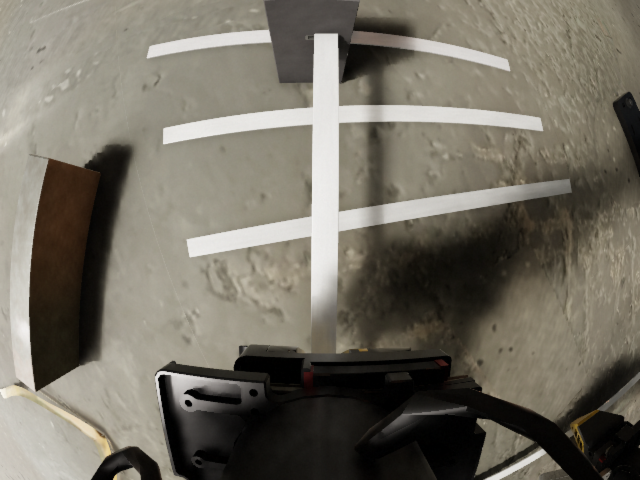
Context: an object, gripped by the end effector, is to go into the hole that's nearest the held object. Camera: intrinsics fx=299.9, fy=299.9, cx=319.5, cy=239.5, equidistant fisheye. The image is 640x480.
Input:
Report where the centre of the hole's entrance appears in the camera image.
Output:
(321,37)
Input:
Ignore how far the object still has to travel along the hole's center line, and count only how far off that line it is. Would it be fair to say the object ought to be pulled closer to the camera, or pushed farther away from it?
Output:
pushed
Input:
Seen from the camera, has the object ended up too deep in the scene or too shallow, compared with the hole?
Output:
Too shallow
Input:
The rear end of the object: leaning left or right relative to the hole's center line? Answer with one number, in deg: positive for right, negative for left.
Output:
-1
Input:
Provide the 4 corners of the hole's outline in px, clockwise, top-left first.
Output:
(308,35), (335,36), (334,40), (308,39)
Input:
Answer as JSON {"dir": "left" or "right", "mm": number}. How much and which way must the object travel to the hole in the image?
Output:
{"dir": "left", "mm": 3}
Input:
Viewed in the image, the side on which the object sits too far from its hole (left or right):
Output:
Right
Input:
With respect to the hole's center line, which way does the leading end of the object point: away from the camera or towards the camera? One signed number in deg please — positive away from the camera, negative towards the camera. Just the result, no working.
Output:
-3
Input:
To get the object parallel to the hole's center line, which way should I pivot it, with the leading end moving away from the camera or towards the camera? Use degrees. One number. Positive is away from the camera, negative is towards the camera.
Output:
3
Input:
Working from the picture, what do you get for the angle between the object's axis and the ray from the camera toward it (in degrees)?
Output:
55
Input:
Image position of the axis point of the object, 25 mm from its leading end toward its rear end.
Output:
(326,68)
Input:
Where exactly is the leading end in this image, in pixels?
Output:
(326,34)
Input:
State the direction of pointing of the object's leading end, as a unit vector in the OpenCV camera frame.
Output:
[0.01, -1.00, -0.08]
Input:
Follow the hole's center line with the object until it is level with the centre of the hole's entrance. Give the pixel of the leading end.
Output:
(326,33)
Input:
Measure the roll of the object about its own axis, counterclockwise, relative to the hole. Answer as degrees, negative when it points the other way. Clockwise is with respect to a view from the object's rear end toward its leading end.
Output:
4
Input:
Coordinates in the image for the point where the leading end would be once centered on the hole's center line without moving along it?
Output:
(321,38)
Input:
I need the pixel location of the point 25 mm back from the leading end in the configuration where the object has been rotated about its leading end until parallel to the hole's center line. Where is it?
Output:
(326,67)
